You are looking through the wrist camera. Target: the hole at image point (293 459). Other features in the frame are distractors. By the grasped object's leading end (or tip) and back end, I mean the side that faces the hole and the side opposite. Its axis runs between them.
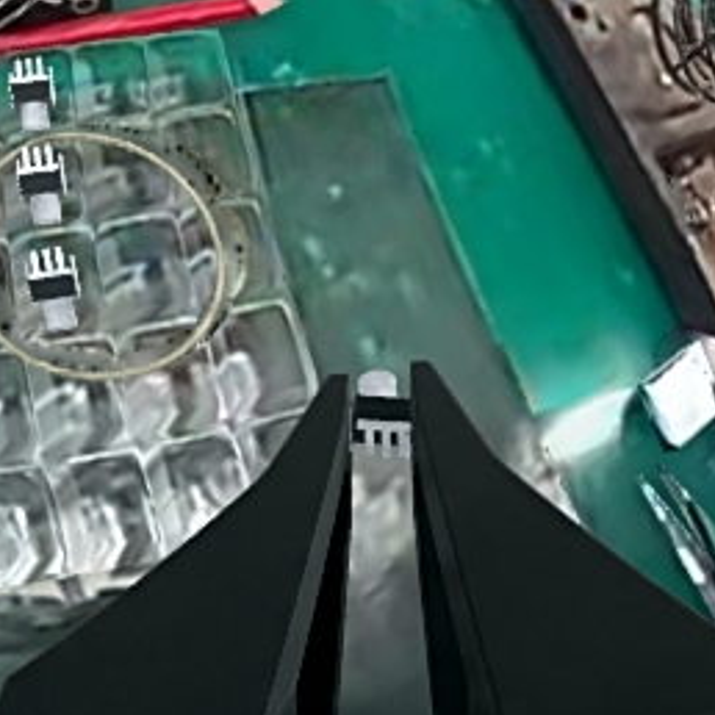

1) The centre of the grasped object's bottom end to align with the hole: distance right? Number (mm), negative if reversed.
-9.2
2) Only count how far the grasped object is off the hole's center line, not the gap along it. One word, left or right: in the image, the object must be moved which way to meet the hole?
left
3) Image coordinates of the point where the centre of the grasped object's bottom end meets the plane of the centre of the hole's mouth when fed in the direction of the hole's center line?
(339, 447)
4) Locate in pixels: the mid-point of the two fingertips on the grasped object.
(380, 396)
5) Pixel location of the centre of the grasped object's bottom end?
(372, 432)
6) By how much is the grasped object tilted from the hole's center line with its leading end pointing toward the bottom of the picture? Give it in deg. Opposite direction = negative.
16
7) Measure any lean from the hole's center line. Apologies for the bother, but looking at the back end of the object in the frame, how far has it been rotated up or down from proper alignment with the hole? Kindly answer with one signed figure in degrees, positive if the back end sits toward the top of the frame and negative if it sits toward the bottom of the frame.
+16°
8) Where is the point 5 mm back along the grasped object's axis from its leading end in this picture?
(379, 420)
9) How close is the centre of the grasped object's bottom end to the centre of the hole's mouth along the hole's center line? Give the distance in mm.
Hard to tell when looking along the axis: about 15 to 31 mm. A look from the side would help.
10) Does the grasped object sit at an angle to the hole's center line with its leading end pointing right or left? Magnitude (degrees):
1° right
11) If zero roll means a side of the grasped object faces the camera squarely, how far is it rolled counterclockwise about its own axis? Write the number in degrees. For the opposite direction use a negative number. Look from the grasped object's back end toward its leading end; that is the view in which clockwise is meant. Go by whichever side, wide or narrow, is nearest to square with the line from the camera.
28
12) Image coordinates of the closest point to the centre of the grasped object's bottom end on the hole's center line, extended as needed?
(317, 447)
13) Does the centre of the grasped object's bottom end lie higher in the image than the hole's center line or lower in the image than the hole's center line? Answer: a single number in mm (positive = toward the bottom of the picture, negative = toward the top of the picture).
-3.1
